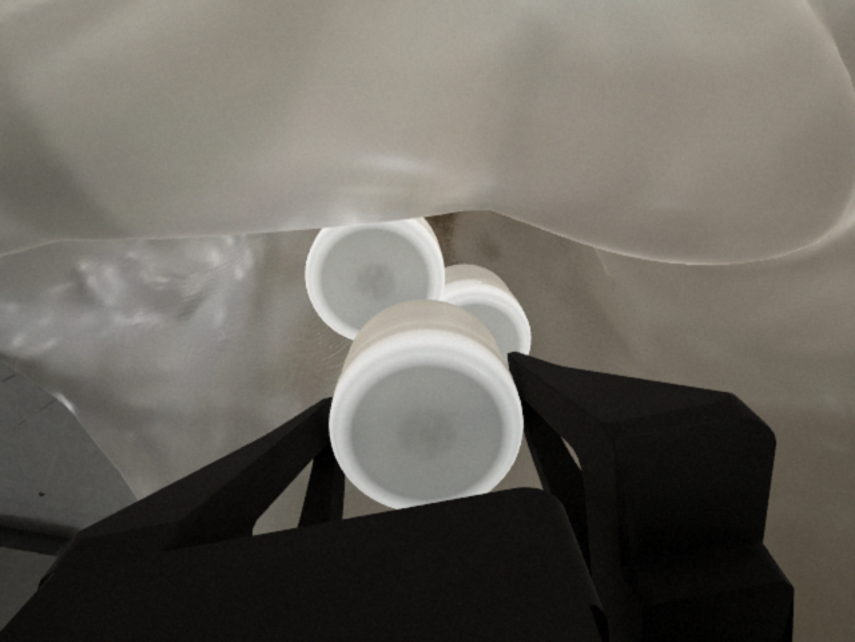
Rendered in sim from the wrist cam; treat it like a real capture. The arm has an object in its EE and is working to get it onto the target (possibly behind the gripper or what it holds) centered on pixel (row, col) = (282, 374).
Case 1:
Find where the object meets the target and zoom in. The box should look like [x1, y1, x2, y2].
[200, 70, 650, 520]
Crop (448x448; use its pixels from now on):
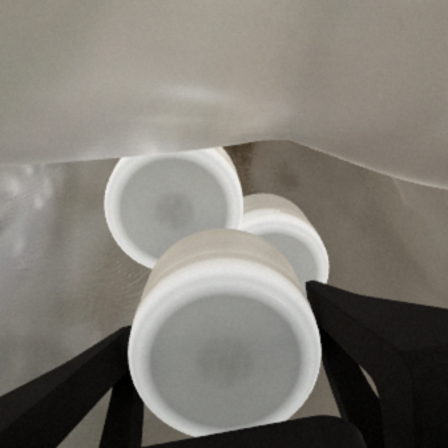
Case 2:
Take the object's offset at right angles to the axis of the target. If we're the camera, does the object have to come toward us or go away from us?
toward us
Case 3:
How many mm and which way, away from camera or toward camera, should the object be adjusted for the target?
24.7 mm toward the camera.
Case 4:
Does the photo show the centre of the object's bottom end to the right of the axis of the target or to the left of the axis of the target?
Right
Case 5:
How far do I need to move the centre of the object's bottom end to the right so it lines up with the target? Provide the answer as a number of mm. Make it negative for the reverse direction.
-19.0
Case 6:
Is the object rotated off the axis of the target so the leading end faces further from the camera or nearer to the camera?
Further
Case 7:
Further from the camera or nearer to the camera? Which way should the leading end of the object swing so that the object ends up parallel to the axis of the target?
Nearer
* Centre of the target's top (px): [172, 211]
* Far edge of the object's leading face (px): [218, 372]
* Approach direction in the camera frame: [-0.04, -0.36, 0.93]
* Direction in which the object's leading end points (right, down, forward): [-0.03, -0.29, 0.96]
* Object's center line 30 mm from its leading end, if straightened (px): [226, 353]
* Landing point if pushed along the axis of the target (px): [220, 274]
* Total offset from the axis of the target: 31.2 mm
